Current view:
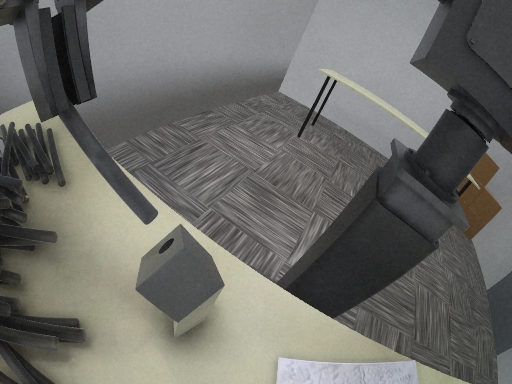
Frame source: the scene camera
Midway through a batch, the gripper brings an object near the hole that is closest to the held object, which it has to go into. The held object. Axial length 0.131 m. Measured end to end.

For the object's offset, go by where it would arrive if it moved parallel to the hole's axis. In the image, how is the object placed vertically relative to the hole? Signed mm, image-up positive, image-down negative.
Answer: +5 mm
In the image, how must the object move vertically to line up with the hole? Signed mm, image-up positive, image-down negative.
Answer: -5 mm
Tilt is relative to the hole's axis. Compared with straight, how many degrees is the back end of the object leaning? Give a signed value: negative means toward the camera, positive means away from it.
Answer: +4°
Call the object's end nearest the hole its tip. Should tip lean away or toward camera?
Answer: away
